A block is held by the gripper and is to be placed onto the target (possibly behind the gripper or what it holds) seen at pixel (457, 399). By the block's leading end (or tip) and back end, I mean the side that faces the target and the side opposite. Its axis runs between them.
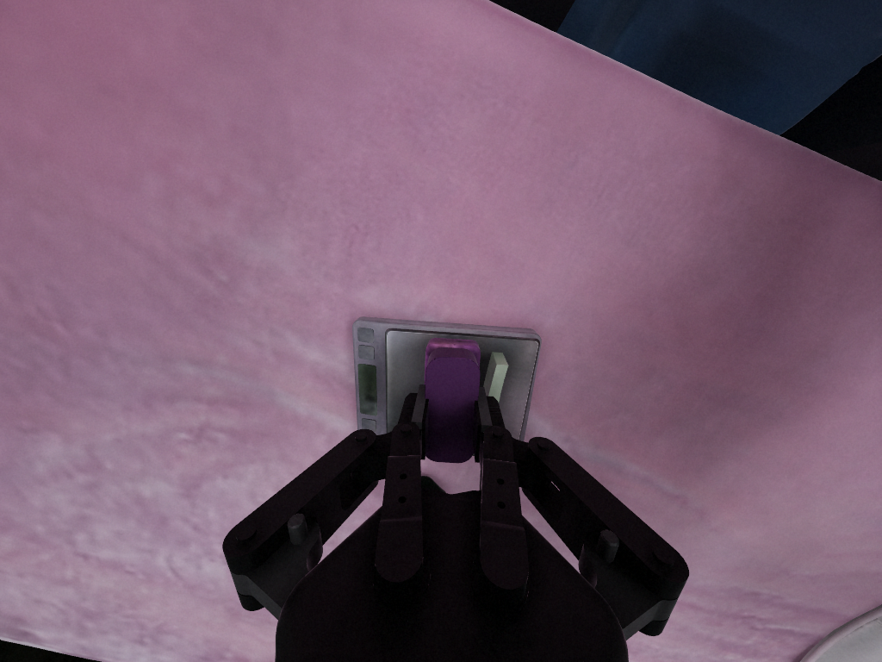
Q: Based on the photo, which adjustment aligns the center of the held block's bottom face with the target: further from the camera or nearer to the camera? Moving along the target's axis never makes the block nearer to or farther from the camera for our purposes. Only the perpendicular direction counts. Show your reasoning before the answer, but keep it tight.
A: Leading end at (450, 384), target at (457, 399)
Gap along the axis ≈ 7.8 mm
Pushed straight on, it lands at (450, 379)
Its miss has a component of 20.8 px nearer to the camera
Scale that way ≈ 1.26 px/mm
Offset = 20.8 / 1.26 = 16.5 mm
Answer: Further
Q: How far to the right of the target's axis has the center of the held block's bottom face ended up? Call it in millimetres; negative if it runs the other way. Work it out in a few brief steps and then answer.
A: Leading end at (450, 384), target at (457, 399)
Gap along the axis ≈ 7.8 mm
Pushed straight on, it lands at (450, 379)
Its miss has a component of 5.6 px to the left
Scale that way ≈ 1.44 px/mm
Offset = 5.6 / 1.44 = 3.9 mm
Answer: -3.9
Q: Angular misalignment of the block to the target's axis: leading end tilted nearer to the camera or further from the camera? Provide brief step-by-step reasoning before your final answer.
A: If it were straight, the block would be seen about 30° from end-on
It's seen about 21° from end-on
Its back end leans 30 - 21 = 9° nearer to the camera, so its leading end points further from the camera
Answer: Further
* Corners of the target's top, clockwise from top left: (384, 328), (541, 338), (519, 459), (385, 452)
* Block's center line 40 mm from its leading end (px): (451, 412)
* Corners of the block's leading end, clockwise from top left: (428, 337), (478, 339), (471, 430), (424, 427)
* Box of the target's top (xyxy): [384, 328, 541, 459]
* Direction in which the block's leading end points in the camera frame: [0.03, -0.18, 0.98]
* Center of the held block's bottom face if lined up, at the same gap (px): (458, 405)
